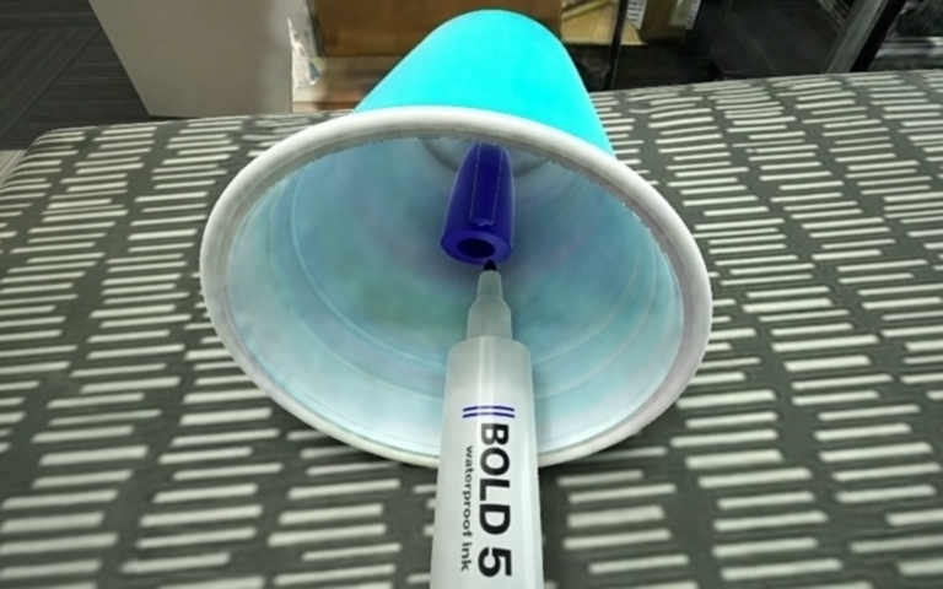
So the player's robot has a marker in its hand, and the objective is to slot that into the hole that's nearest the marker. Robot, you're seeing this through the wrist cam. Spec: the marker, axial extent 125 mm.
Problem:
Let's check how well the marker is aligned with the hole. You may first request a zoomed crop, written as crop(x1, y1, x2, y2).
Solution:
crop(430, 200, 600, 370)
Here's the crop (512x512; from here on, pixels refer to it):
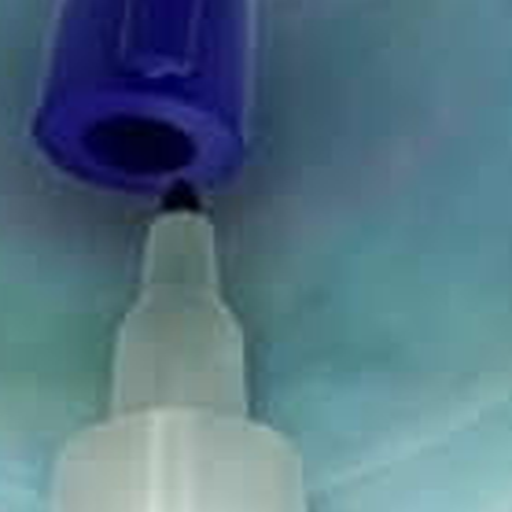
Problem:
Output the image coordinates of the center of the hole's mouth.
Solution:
(138, 144)
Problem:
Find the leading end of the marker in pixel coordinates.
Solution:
(181, 179)
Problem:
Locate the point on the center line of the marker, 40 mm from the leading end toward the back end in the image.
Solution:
(179, 482)
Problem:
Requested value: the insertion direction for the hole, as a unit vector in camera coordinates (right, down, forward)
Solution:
[0.10, -0.79, 0.61]
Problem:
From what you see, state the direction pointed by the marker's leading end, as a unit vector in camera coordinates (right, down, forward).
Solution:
[0.03, -0.67, 0.74]
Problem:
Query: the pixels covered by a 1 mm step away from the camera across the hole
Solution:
6.4
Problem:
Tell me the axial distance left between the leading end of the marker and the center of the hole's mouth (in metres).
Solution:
0.007 m
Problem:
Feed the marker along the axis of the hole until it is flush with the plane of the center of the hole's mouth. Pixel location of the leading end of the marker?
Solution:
(186, 125)
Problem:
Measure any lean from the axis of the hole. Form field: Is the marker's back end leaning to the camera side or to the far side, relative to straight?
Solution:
The back end leans 10° to the camera side.
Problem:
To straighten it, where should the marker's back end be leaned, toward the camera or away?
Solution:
It should be leaned away from the camera.
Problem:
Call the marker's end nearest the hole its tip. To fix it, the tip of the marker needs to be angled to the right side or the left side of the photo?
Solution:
It needs to be angled to the right side.
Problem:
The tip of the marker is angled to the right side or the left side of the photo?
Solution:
It is angled to the left side.
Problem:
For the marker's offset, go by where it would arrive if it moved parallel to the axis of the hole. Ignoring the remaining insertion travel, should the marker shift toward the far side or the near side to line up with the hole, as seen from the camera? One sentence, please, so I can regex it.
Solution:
It should shift toward the far side.
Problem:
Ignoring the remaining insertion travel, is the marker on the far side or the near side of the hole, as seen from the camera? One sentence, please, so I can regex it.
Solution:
It is on the near side.
